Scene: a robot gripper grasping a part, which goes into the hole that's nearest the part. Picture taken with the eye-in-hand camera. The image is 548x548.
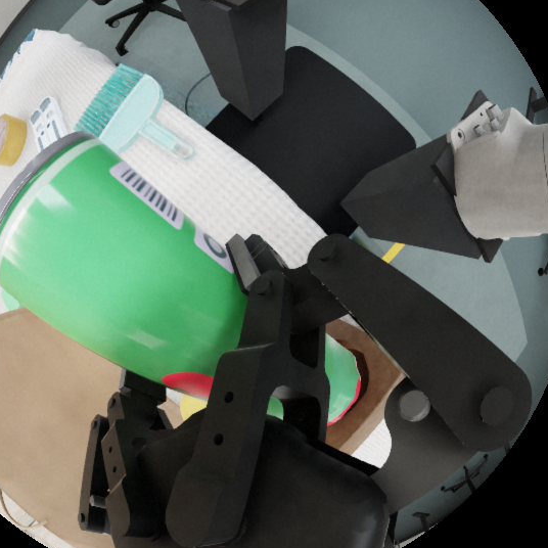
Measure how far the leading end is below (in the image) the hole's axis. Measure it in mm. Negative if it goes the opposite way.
8
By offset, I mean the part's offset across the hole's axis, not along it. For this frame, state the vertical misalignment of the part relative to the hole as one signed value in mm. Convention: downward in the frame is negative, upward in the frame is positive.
-8 mm
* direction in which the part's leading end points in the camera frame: [0.69, 0.60, 0.41]
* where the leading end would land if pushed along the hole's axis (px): (326, 388)
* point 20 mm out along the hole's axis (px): (317, 373)
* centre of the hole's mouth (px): (327, 379)
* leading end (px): (317, 384)
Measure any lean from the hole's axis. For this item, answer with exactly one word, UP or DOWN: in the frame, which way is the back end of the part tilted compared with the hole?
DOWN
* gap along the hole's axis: 16 mm
